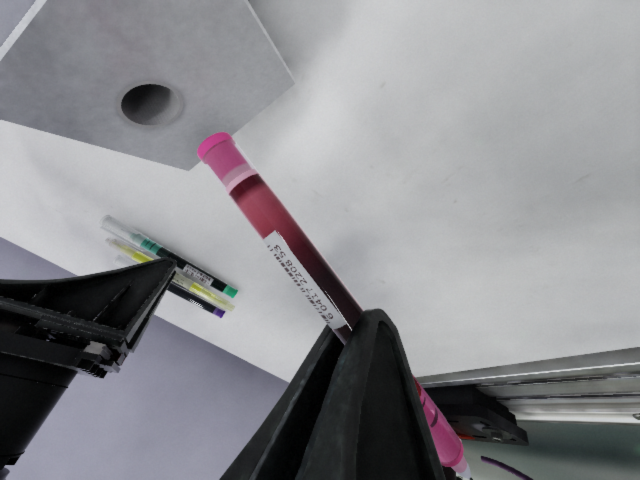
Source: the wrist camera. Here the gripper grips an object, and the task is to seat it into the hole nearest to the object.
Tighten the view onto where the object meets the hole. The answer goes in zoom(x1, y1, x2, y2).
zoom(70, 30, 300, 260)
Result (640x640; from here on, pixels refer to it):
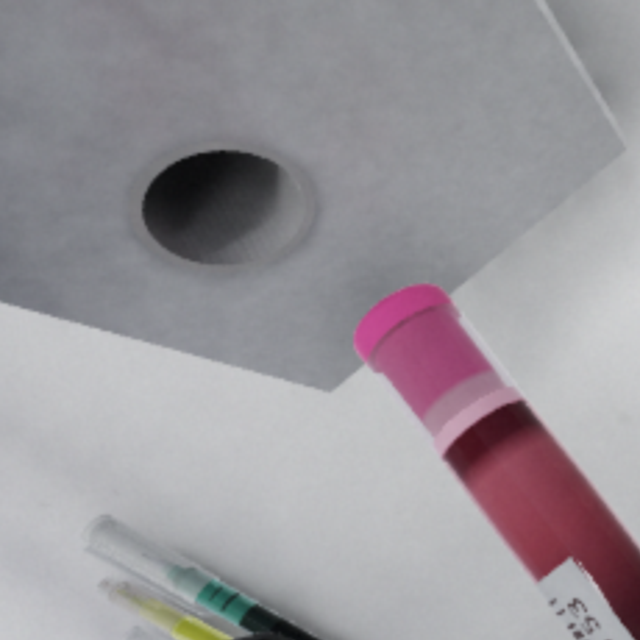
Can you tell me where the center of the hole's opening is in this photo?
(228, 212)
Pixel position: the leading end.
(397, 316)
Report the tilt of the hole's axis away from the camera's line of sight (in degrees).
49
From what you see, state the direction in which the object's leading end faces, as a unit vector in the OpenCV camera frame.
[-0.60, -0.79, -0.11]
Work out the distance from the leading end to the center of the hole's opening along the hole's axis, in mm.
11.1
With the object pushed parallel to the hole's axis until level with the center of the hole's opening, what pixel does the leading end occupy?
(339, 215)
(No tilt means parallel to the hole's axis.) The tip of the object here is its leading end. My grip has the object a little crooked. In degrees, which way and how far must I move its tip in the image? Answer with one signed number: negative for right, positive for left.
-8°
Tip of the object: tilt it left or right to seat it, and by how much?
Right by 8°
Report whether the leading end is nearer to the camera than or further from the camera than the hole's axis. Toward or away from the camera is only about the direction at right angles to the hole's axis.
further
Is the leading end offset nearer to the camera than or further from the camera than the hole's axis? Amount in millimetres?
4.5 mm further
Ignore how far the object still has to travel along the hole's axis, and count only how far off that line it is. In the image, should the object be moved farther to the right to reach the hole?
No
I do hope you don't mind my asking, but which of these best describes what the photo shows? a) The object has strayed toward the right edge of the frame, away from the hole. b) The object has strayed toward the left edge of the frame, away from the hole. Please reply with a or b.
a
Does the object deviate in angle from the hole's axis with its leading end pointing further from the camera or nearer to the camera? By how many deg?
8° nearer
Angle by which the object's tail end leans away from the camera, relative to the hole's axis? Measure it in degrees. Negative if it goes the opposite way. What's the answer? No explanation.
+8
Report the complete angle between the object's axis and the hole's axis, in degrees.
12
